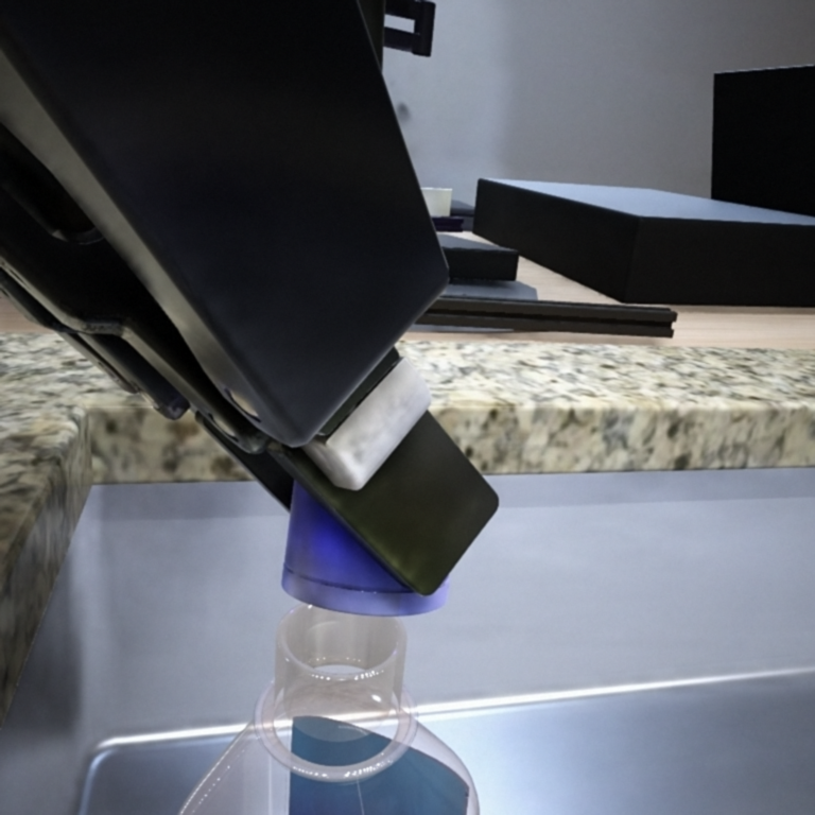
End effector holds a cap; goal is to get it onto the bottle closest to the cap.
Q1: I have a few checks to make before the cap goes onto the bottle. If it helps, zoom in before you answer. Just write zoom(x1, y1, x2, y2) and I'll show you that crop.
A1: zoom(190, 400, 500, 710)
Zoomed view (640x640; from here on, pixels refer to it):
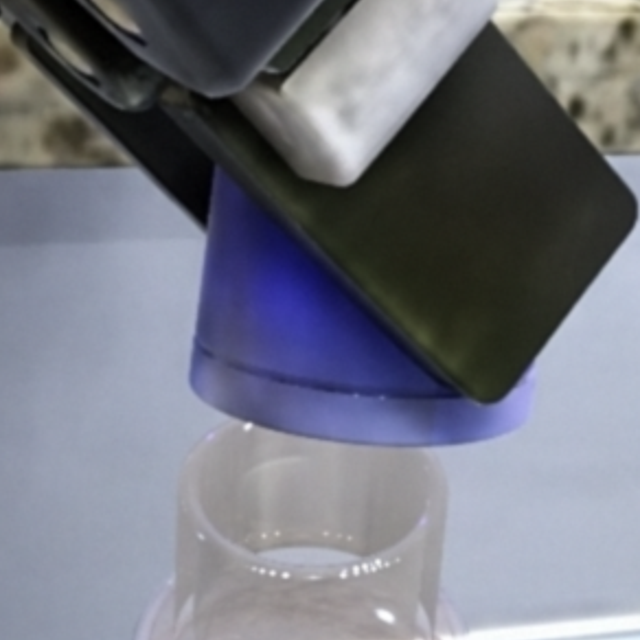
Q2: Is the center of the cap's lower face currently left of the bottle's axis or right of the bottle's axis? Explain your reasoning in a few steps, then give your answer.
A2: Bottom at (360, 394), bottle at (313, 483)
Gap along the axis ≈ 11.5 mm
Pushed straight on, it lands at (352, 499)
Its miss has a component of 39.8 px right
Scale that way ≈ 10.78 px/mm
Offset = 39.8 / 10.78 = 3.7 mm
=> right
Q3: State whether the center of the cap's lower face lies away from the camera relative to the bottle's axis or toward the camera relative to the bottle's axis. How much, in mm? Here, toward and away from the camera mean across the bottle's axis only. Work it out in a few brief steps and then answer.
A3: Bottom at (360, 394), bottle at (313, 483)
Gap along the axis ≈ 11.5 mm
Pushed straight on, it lands at (352, 499)
Its miss has a component of 14.0 px toward the camera
Scale that way ≈ 7.11 px/mm
Offset = 14.0 / 7.11 = 2.0 mm
=> 2.0 mm toward
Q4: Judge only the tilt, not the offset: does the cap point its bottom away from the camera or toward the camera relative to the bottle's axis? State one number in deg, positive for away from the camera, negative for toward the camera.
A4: -20
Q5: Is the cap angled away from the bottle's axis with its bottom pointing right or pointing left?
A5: left
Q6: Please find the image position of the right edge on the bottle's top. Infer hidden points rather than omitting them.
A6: (448, 490)
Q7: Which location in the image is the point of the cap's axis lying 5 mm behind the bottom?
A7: (366, 339)
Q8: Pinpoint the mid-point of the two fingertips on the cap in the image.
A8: (435, 258)
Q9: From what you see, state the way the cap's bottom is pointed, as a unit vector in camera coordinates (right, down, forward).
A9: [-0.11, 0.99, 0.01]
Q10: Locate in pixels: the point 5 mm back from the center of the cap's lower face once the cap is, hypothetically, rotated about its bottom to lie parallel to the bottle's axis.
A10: (364, 347)
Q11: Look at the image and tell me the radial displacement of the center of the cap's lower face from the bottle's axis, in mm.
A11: 4.2
